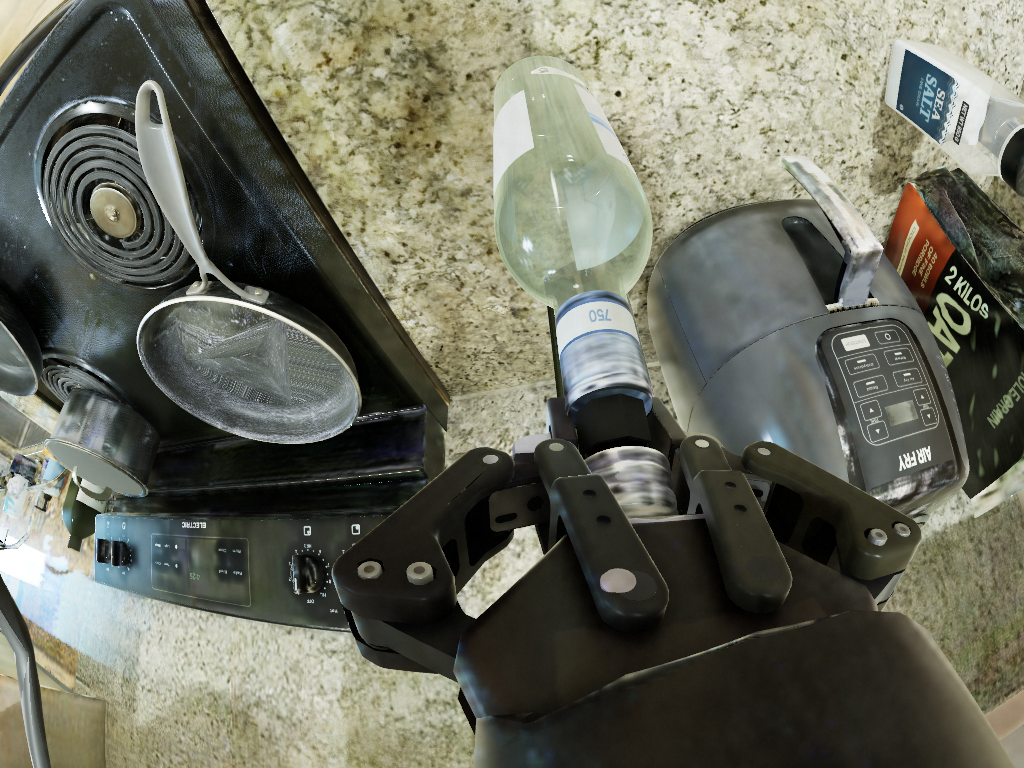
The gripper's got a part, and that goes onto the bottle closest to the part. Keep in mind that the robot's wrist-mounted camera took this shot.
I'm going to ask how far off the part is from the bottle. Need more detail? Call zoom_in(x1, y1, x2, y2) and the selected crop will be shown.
zoom_in(520, 390, 690, 560)
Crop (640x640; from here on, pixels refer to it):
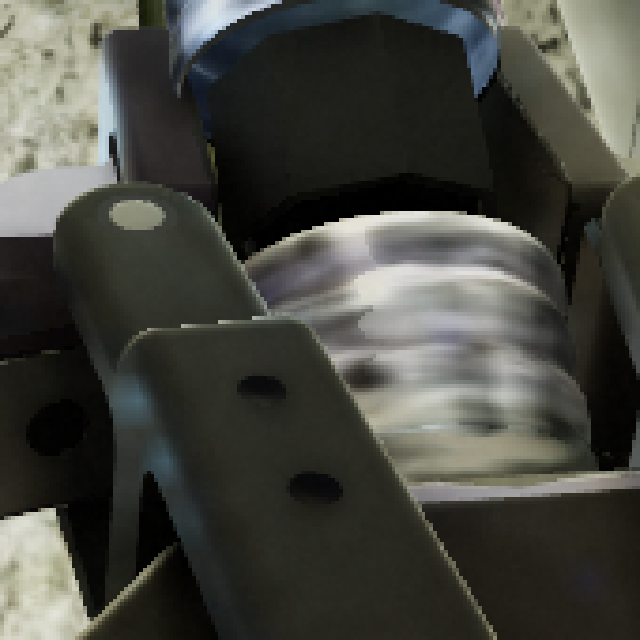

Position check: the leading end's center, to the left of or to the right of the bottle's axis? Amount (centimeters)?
Right, 0.05 cm

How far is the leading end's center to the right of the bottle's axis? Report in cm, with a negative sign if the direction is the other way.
0.05

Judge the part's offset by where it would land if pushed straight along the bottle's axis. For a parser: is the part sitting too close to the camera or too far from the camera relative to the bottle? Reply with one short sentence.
It is too close to the camera.

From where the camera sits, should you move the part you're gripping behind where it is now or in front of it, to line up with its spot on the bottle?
Behind

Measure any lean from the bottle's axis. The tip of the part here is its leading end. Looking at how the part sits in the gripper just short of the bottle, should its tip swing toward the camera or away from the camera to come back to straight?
Its tip should swing 6° toward the camera.

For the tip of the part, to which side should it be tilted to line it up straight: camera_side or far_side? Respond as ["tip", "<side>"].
["tip", "camera_side"]
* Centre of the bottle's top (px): (366, 241)
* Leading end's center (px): (383, 304)
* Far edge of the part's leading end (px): (394, 382)
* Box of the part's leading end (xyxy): [202, 206, 561, 386]
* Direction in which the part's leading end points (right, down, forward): [0.02, -0.77, 0.64]
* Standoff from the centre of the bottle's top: 0.66 cm
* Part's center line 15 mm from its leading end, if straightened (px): (408, 480)
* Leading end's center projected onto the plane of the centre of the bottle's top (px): (371, 231)
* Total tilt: 6°
